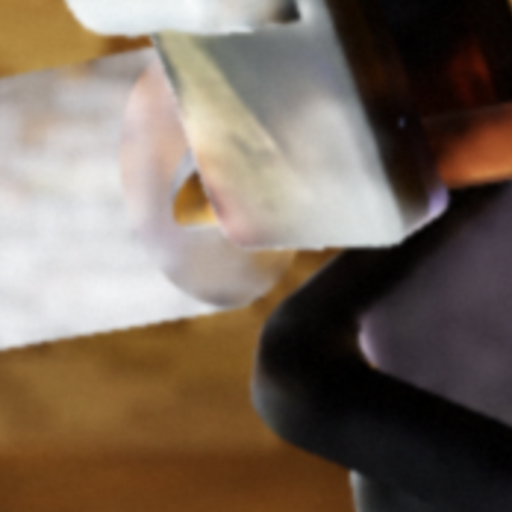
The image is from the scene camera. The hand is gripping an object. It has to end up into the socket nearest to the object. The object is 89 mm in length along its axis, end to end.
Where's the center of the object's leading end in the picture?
(204, 193)

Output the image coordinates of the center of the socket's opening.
(214, 173)

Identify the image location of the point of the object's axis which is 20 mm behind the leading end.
(357, 166)

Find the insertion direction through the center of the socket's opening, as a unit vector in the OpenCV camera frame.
[-0.72, 0.13, 0.68]

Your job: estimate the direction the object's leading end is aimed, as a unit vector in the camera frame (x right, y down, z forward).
[-0.72, 0.12, 0.68]

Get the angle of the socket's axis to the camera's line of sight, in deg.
47

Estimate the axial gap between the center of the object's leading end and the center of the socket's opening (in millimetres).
2

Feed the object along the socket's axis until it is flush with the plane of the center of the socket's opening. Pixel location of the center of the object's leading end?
(189, 195)

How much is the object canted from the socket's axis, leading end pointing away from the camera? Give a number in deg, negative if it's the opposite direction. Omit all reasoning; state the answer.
0

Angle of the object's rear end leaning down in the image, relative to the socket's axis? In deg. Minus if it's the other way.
1

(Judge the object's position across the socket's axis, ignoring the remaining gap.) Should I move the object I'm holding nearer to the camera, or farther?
I should move it farther.
